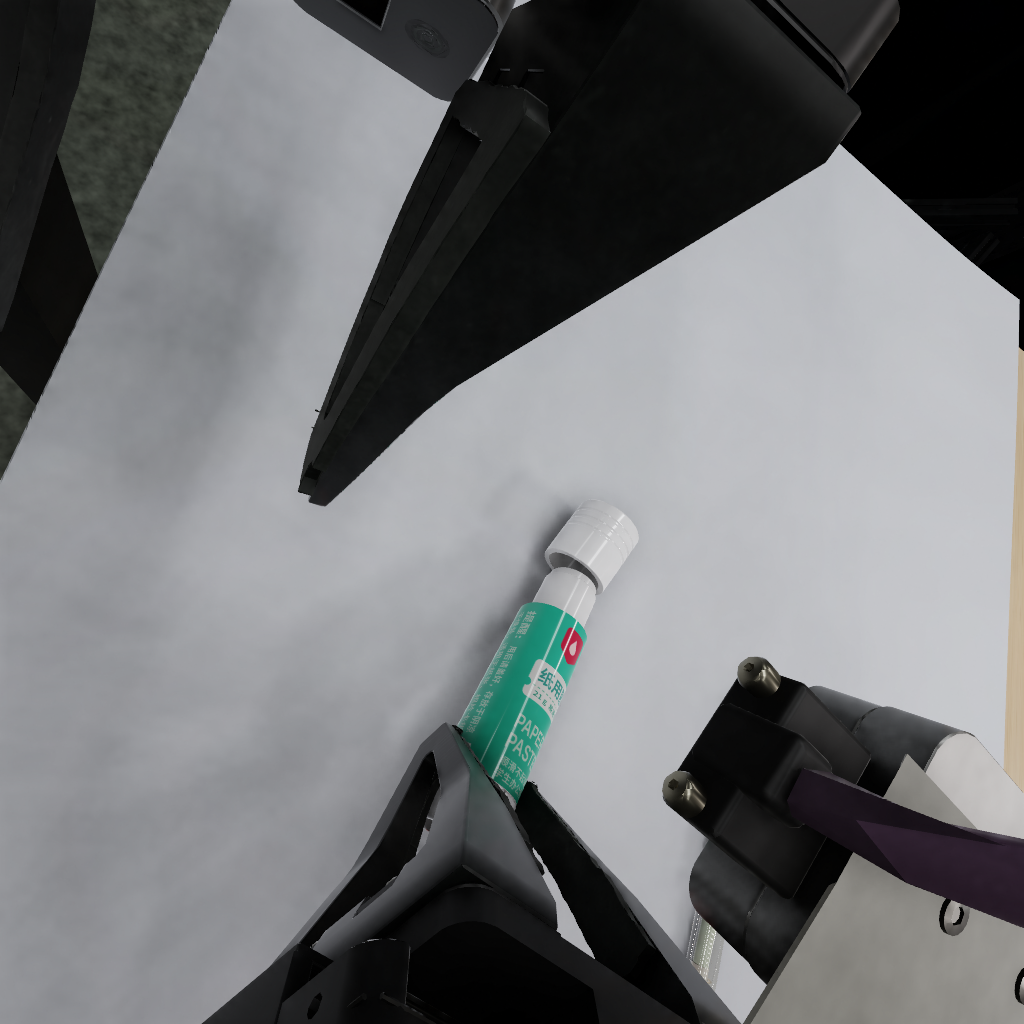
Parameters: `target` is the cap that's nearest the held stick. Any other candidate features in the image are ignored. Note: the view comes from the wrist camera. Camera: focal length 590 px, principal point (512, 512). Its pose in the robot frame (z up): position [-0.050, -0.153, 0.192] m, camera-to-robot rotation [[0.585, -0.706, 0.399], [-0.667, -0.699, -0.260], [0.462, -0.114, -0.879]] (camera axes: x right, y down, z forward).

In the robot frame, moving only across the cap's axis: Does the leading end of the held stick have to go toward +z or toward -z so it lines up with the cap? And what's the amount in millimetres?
-z, 0.5 mm

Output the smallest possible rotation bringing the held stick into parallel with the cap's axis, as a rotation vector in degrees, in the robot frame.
[0, -15, -2]

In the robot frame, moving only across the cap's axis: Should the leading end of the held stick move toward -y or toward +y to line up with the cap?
+y

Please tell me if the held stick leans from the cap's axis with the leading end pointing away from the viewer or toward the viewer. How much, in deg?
away, 13°

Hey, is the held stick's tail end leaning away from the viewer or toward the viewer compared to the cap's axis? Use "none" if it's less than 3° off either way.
toward

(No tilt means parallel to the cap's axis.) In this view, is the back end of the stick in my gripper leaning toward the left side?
No

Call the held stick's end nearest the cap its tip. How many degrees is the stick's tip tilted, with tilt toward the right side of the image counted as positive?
-8°

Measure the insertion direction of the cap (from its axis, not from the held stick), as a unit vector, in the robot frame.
[1.00, 0.00, 0.00]

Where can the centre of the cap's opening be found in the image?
(573, 572)

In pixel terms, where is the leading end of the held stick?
(572, 583)

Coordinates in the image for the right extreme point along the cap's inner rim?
(597, 589)

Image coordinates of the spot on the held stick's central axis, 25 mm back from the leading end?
(545, 640)

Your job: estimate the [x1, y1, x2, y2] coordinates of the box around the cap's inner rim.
[549, 552, 598, 591]

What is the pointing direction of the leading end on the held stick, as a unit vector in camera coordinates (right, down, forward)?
[0.42, -0.67, 0.61]

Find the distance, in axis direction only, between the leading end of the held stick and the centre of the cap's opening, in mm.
3.5 mm

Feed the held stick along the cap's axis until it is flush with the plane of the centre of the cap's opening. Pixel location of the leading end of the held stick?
(578, 576)

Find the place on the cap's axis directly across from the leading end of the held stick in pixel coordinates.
(567, 579)

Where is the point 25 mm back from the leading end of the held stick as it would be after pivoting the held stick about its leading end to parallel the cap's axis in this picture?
(532, 639)
